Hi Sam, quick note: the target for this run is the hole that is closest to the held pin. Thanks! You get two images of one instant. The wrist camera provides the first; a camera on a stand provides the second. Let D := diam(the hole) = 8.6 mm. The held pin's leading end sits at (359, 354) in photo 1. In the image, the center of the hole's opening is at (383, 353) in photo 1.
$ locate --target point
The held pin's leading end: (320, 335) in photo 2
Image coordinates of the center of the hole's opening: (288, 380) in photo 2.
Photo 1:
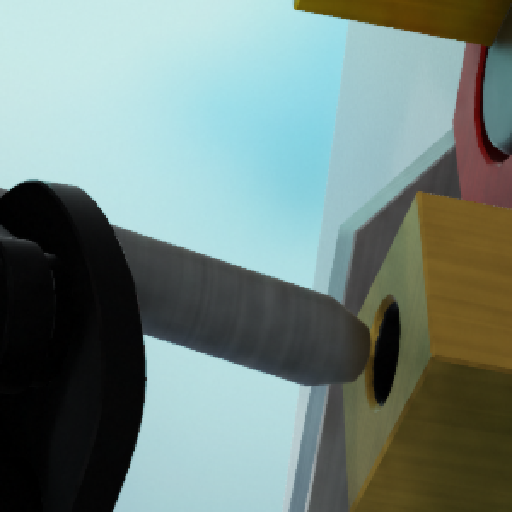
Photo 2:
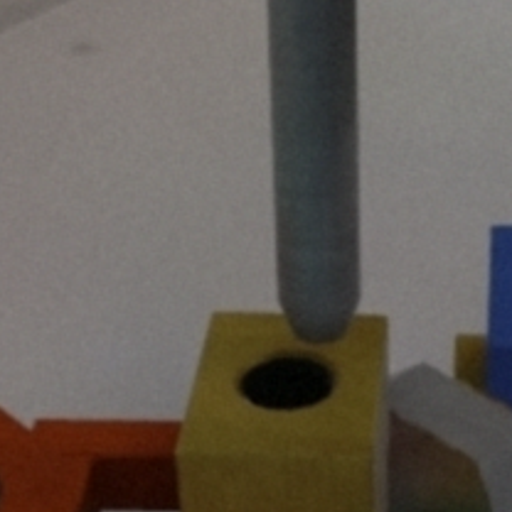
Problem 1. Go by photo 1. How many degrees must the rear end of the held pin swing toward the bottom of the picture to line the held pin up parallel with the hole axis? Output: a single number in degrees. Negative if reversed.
6
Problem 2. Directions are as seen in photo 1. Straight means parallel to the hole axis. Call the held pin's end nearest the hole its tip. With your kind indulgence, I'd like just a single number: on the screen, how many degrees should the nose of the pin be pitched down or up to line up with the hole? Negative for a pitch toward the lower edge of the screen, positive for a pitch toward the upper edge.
+6°
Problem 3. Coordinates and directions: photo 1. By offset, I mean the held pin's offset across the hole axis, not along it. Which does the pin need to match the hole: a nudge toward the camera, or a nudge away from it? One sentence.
It needs a nudge away from the camera.
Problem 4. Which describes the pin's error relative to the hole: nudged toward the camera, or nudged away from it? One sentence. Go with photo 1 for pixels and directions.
It's nudged toward the camera.
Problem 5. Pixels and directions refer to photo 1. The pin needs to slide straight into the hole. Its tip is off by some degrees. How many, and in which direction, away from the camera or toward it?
9 degrees, away from the camera.
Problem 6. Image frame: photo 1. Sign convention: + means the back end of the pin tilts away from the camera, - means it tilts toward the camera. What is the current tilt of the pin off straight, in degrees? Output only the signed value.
-9
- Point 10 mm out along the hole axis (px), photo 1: (273, 331)
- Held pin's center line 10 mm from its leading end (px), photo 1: (253, 320)
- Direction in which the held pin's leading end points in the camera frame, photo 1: [0.94, 0.33, 0.13]
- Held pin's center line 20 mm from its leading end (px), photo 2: (315, 136)
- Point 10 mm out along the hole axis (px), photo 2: (281, 292)
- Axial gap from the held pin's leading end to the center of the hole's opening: 3 mm
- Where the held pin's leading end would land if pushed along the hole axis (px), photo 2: (321, 362)
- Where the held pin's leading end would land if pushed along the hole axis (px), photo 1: (395, 361)
